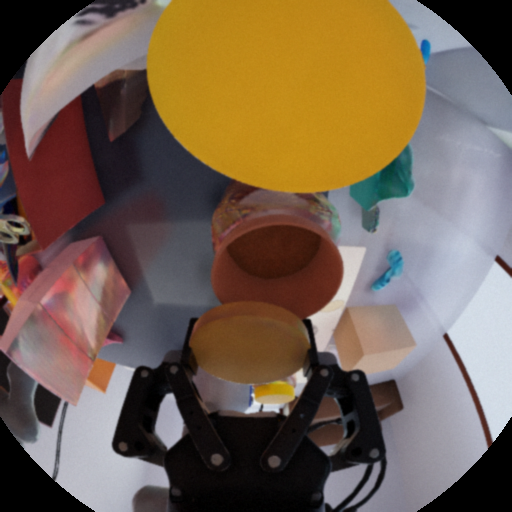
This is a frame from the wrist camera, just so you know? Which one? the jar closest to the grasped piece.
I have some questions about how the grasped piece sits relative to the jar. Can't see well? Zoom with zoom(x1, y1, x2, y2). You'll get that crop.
zoom(150, 160, 400, 410)
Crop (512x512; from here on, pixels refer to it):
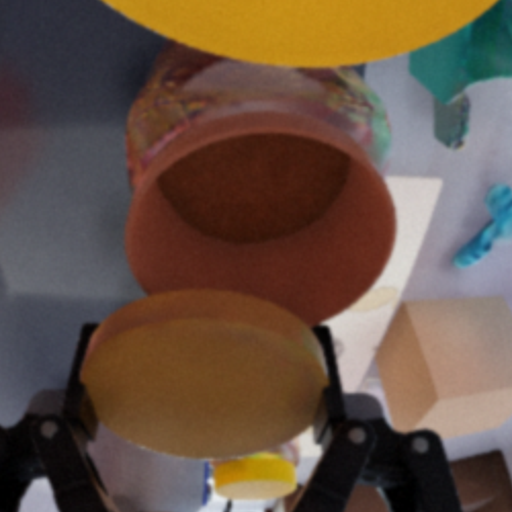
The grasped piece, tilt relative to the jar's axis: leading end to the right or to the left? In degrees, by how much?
0 degrees
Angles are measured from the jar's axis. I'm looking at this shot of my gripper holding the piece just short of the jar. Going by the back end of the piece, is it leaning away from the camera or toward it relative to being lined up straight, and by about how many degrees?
Toward the camera, 7°
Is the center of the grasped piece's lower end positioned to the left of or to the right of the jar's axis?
Left
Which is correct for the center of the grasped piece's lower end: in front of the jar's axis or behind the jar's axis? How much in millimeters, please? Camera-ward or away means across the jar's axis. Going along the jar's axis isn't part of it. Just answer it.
47.4 mm behind
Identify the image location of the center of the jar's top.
[263, 253]
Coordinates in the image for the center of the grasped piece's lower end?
[205, 378]
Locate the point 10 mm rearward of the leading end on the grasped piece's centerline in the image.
[204, 402]
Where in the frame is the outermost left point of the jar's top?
[125, 255]
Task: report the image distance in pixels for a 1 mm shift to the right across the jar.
3.7
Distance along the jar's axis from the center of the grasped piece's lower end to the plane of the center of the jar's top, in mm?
9.2 mm
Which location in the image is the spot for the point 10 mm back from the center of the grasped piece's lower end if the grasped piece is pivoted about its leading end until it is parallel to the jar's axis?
[204, 404]
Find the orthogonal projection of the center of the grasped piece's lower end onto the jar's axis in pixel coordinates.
[265, 278]
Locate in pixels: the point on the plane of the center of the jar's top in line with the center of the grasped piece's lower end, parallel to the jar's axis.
[205, 356]
